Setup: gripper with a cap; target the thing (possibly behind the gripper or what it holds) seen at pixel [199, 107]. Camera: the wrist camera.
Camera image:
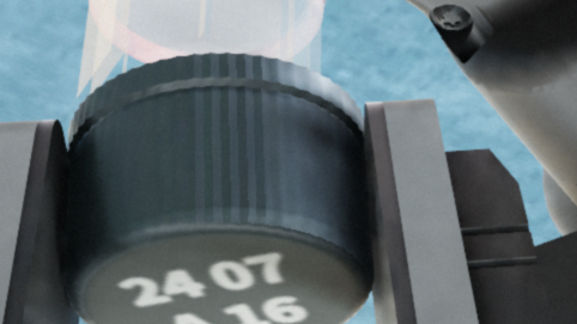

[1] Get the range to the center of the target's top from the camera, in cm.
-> 15.2 cm

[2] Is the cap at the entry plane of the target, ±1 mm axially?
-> no

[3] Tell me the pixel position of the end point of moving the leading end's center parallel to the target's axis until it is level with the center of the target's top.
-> (220, 106)

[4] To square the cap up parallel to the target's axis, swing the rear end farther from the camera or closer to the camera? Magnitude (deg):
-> 1 degree closer

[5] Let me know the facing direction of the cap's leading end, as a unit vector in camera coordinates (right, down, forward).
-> [-0.06, -0.82, 0.57]

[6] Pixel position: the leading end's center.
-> (218, 138)

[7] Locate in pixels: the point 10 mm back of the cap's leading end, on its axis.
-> (219, 222)

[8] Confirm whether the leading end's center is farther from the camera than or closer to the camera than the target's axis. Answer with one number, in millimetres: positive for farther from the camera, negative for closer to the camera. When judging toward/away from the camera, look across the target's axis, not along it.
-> -0.4

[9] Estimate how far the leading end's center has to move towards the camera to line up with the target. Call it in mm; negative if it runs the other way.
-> -0.4

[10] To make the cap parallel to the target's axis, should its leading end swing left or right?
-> right

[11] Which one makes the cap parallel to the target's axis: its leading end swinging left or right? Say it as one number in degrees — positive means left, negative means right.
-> -4

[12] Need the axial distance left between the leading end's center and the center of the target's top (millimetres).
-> 4.1

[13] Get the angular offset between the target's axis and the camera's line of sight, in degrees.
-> 55

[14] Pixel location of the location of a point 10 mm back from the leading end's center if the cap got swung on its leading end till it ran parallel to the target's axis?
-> (213, 221)
